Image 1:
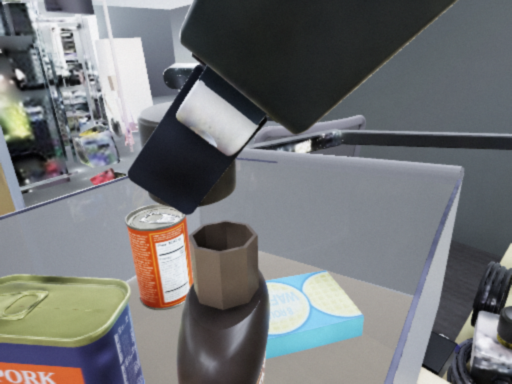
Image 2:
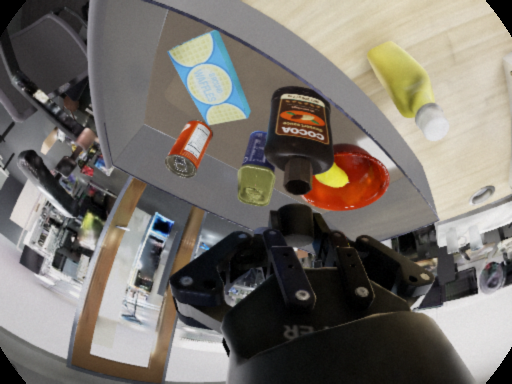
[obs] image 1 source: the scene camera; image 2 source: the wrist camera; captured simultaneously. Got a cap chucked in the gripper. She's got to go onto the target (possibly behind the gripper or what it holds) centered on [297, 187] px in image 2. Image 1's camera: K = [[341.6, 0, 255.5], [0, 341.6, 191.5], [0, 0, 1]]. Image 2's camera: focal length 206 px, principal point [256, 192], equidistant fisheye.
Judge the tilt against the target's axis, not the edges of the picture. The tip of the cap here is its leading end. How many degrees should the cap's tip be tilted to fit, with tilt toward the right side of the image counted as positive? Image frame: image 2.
7°
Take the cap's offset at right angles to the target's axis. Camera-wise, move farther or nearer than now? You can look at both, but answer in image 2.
Nearer
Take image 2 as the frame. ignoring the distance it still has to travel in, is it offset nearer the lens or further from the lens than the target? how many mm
further from the lens, 9.2 mm
